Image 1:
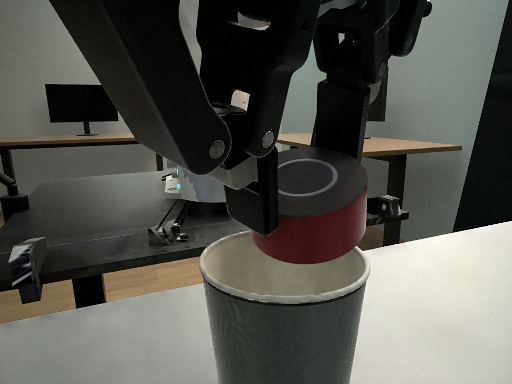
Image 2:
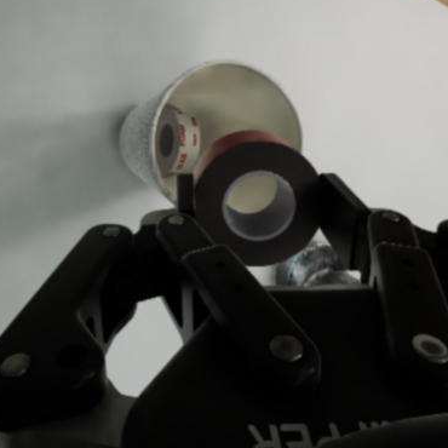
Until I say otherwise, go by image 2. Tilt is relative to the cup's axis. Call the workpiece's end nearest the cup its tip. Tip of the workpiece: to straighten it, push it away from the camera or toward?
Toward

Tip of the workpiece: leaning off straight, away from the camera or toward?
Away

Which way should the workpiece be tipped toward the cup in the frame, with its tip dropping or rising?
dropping

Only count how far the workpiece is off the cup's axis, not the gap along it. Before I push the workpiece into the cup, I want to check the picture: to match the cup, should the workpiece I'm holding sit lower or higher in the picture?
higher

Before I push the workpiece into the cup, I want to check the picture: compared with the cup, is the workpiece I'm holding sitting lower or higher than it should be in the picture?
lower

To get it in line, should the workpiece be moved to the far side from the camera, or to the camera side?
To the far side from the camera, 1 mm.

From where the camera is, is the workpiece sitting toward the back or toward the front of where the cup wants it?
front

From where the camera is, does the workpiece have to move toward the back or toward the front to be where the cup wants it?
back
